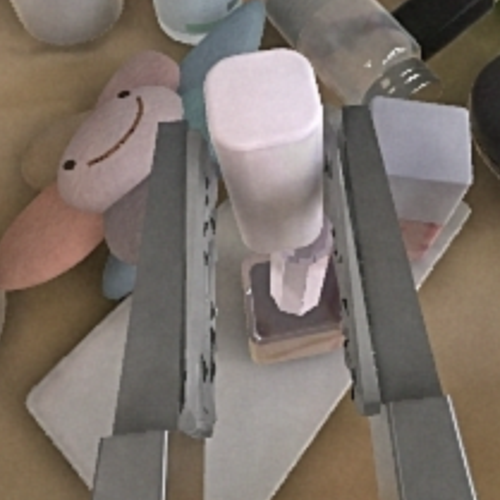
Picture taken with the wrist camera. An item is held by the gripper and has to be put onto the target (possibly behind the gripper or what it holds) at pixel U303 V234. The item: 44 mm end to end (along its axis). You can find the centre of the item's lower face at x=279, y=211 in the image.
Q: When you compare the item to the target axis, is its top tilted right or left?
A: Left

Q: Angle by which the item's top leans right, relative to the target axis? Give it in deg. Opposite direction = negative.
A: -4.0

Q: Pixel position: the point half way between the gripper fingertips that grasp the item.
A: x=268, y=141

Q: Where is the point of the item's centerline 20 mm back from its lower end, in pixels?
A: x=272, y=167

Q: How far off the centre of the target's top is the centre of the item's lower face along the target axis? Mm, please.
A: 15 mm

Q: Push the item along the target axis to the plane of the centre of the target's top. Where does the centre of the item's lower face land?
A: x=278, y=238

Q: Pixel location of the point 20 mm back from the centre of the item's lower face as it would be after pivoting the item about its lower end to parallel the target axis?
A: x=281, y=165

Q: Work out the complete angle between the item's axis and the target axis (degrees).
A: 4.2
